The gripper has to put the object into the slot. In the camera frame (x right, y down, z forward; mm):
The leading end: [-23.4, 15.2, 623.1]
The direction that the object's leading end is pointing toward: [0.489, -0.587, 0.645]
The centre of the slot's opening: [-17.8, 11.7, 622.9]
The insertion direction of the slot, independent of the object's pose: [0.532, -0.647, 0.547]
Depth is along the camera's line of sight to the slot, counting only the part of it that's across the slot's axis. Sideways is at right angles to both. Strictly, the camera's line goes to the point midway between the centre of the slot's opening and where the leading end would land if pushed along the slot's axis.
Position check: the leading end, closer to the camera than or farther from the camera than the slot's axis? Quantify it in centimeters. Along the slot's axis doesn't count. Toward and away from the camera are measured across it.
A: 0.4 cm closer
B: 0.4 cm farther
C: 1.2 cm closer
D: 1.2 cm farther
B
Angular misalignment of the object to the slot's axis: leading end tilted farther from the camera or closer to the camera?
Farther
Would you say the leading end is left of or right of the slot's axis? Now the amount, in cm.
Left, 0.2 cm
